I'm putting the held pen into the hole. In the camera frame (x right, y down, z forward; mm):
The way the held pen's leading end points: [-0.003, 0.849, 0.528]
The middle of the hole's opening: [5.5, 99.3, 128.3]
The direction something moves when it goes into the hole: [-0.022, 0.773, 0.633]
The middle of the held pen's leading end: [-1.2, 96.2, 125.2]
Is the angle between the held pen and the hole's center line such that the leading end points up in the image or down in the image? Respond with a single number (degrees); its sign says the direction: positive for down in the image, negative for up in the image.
7
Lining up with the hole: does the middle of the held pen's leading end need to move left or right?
Right
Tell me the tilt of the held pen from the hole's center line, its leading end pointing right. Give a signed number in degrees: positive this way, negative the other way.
1
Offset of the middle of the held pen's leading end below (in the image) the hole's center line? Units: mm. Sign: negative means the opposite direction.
0.4
